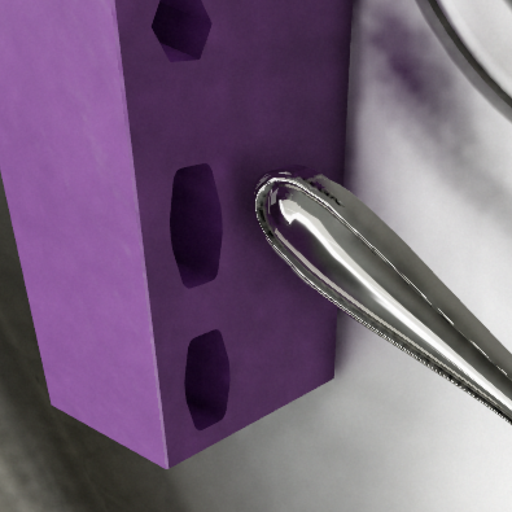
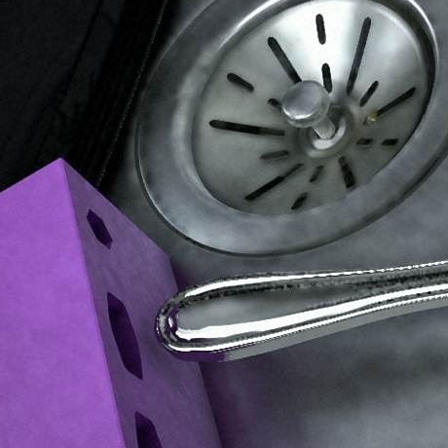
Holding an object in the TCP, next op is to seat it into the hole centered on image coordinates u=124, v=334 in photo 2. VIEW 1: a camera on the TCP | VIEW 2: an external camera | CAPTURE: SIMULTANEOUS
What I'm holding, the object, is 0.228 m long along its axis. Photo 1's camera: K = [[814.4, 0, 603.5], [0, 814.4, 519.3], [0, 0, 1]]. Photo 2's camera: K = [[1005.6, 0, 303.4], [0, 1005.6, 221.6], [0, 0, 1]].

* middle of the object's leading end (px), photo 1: (262, 184)
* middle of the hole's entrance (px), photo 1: (197, 227)
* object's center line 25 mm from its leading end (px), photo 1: (365, 270)
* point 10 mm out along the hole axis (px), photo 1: (239, 248)
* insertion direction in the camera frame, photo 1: [-0.87, -0.45, 0.19]
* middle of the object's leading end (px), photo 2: (158, 329)
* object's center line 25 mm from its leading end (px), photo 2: (253, 313)
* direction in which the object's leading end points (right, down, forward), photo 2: [-0.94, 0.18, 0.29]
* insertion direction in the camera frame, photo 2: [-0.87, 0.48, 0.15]
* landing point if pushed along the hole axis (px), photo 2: (148, 334)
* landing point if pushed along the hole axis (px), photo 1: (249, 178)

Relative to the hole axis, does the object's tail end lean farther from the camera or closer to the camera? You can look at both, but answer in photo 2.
closer

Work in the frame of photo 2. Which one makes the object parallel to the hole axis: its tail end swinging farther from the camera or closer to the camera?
farther

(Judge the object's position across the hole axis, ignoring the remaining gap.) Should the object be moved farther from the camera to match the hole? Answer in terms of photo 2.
No
